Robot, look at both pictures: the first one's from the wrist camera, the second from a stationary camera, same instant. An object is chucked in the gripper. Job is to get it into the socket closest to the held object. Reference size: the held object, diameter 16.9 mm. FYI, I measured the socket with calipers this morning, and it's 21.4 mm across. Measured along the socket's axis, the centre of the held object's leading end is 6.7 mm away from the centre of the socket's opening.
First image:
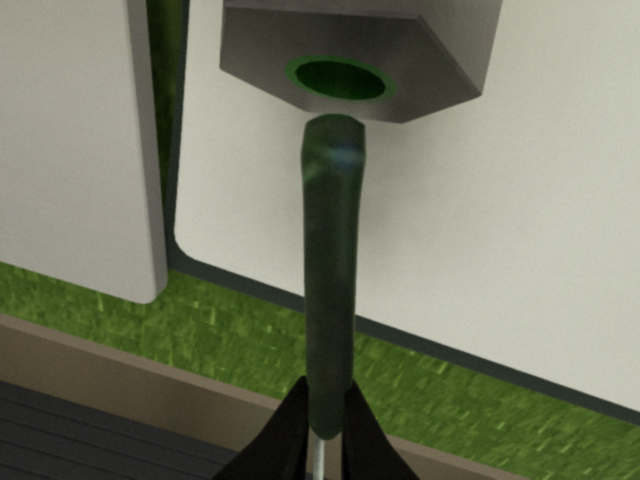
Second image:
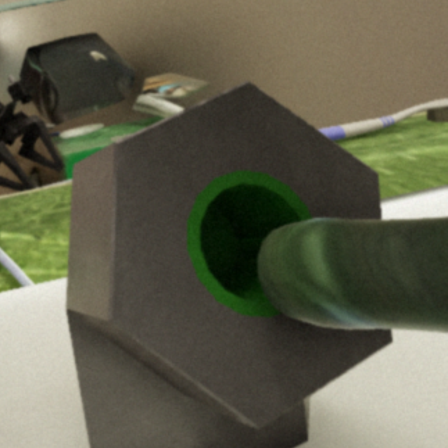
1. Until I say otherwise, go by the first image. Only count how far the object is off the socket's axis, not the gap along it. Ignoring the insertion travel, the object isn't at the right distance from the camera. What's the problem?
It's too far from the camera.
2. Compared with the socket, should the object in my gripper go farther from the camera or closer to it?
It should go closer to the camera.
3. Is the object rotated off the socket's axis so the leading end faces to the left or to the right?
left
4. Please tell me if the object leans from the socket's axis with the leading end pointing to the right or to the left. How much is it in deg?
9° left
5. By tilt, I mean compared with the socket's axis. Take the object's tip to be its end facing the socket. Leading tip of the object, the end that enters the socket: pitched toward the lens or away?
Toward the lens
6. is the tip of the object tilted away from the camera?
no
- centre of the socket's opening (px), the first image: [340, 82]
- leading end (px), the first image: [334, 117]
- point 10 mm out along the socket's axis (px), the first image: [332, 125]
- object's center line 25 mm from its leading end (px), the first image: [331, 215]
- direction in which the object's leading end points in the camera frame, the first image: [0.02, -0.99, -0.13]
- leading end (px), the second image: [285, 271]
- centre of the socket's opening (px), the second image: [254, 241]
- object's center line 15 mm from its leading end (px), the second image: [357, 272]
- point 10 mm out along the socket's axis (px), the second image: [286, 239]
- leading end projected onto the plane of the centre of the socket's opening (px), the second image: [264, 270]
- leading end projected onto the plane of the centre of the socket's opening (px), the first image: [339, 90]
